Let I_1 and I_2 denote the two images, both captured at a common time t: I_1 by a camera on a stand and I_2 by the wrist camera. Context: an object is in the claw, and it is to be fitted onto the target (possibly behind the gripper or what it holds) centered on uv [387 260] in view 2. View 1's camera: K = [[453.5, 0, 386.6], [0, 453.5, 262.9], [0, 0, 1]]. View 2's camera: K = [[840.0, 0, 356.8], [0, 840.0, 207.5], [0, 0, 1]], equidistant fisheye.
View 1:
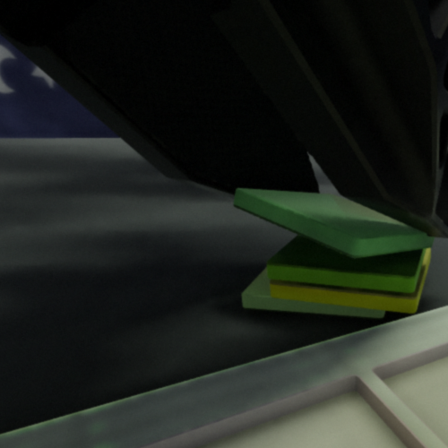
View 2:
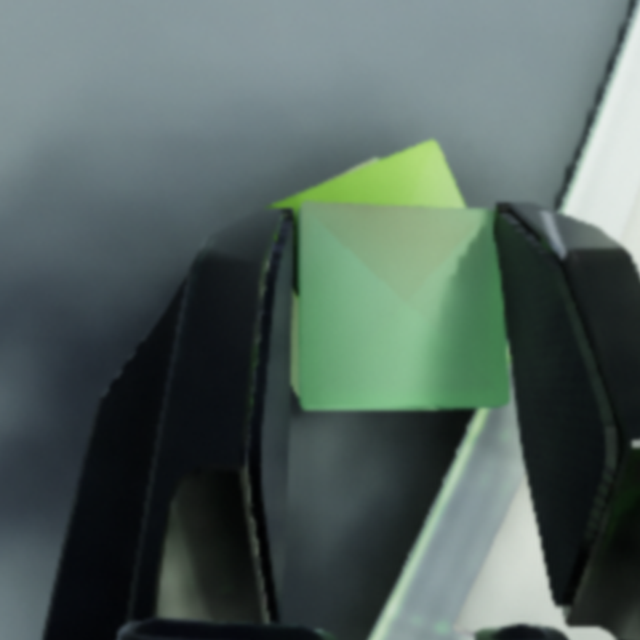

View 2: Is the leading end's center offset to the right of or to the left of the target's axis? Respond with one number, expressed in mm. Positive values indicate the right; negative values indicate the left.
1

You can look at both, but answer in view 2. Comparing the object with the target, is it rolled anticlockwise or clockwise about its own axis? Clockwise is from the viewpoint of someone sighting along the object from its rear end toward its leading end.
clockwise

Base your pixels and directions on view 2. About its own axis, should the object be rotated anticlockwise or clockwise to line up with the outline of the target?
anticlockwise

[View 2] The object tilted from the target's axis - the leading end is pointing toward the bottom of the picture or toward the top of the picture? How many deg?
down, 12.4°

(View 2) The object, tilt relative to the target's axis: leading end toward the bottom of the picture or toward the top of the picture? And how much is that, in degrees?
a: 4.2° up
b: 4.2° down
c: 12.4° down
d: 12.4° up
c

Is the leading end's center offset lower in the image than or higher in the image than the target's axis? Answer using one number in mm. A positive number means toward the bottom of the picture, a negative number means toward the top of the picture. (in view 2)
7

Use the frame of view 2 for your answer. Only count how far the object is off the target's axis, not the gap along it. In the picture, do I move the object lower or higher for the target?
Move it higher in the picture.

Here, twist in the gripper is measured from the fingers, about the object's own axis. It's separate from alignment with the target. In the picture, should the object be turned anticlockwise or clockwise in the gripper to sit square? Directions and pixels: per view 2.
clockwise

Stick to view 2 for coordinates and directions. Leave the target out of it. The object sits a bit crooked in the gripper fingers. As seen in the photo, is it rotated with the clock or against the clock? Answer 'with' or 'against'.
against

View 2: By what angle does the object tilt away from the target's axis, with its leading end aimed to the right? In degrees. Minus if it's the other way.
-7.4

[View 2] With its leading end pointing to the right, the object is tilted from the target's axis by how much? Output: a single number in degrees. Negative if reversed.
-7.4

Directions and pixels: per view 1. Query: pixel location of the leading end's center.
(338, 228)

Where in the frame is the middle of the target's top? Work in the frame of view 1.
(356, 244)

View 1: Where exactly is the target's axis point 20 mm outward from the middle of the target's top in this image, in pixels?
(356, 140)

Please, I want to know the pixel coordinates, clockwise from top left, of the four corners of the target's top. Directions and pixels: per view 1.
(263, 262), (313, 220), (429, 230), (415, 276)

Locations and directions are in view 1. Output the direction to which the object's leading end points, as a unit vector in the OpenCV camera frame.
[-0.25, 0.93, 0.25]

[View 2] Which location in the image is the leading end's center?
(399, 308)

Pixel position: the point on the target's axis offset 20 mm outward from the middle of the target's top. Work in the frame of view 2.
(406, 244)

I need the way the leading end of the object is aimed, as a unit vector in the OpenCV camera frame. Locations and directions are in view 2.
[-0.20, 0.36, 0.91]

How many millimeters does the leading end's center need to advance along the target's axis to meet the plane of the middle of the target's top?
5 mm

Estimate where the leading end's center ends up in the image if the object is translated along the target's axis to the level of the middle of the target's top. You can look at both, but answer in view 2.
(394, 310)

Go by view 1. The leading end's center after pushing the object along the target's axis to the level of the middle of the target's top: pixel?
(338, 254)
